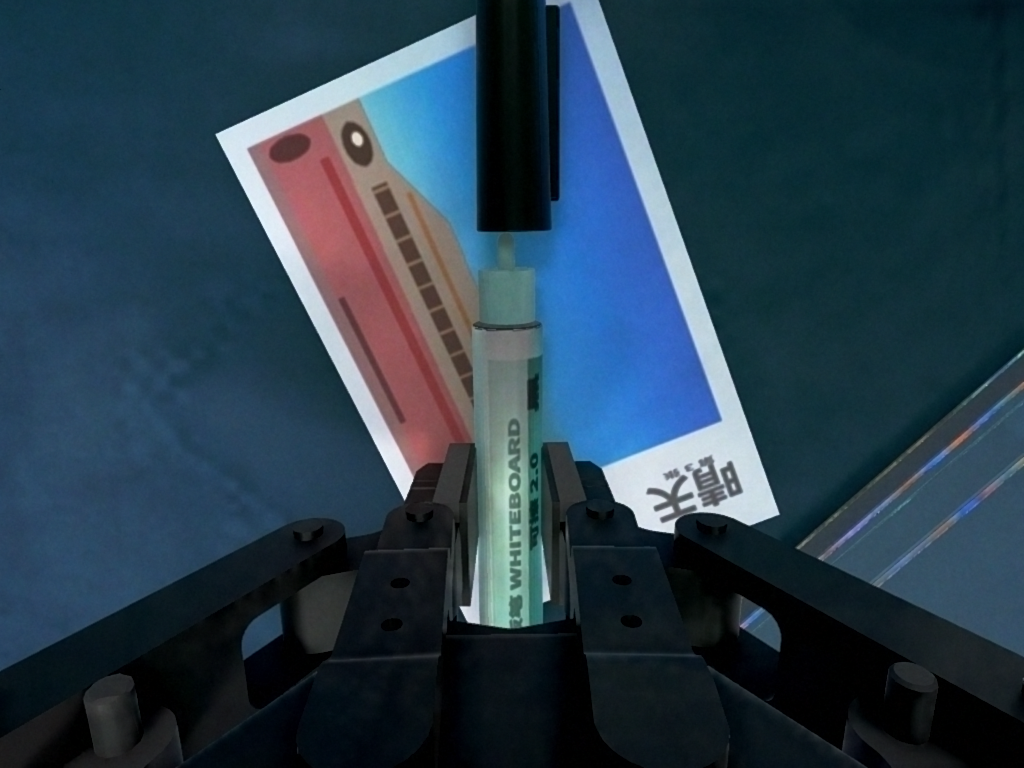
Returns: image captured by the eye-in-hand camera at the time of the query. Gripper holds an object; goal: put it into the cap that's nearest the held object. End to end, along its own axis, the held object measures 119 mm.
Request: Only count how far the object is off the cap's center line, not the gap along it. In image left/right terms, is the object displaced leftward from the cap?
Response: Yes
